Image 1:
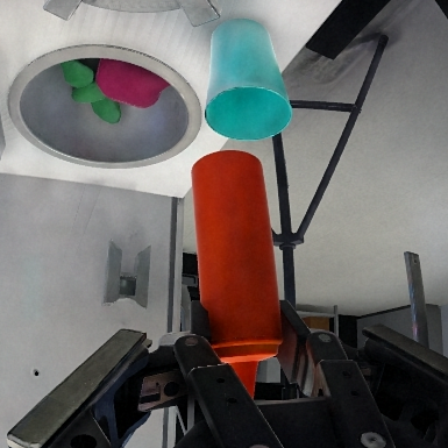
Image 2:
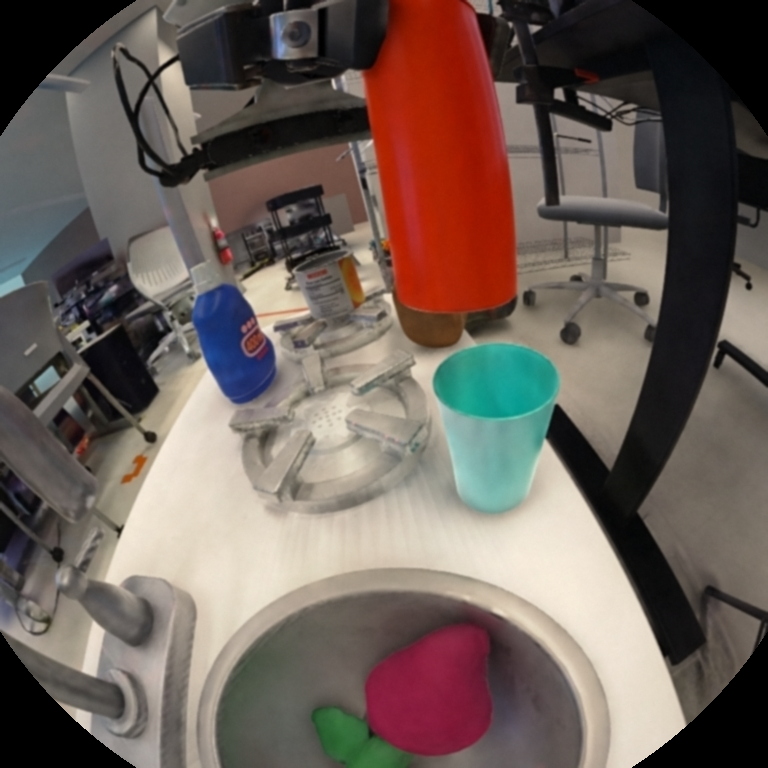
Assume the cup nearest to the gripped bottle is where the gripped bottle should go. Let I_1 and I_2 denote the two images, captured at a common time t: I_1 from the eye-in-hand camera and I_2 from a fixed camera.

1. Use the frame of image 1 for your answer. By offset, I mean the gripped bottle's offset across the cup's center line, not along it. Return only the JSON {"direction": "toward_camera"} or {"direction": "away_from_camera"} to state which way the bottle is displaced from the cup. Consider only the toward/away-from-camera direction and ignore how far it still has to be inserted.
{"direction": "toward_camera"}
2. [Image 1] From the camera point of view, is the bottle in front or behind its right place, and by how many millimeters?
In front, 2.6 mm
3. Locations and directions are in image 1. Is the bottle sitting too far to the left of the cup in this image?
Yes
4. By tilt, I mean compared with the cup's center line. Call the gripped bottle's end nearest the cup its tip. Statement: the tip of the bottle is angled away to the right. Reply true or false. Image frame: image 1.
false
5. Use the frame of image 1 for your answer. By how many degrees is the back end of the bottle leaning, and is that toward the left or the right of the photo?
4°, toward the right.
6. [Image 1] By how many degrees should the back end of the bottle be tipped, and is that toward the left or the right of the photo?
4°, toward the left.
